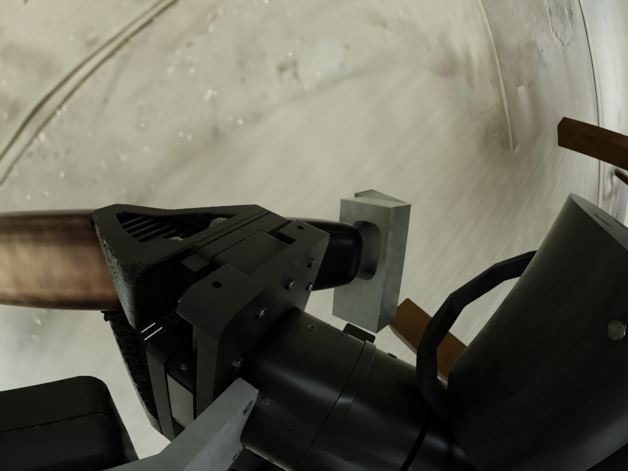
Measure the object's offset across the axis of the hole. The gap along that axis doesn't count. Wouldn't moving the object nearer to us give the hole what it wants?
No
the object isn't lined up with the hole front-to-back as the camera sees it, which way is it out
forward, toward the camera
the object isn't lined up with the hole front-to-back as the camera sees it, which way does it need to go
back, away from the camera
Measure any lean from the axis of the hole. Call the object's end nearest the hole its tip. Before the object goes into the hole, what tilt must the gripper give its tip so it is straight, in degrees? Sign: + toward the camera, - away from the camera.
-17°
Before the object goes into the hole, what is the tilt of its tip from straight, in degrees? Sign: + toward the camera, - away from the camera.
+17°
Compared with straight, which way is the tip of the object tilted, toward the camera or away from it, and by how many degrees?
Toward the camera, 17°
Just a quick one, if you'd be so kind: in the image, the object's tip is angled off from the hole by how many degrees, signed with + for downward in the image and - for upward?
+13°
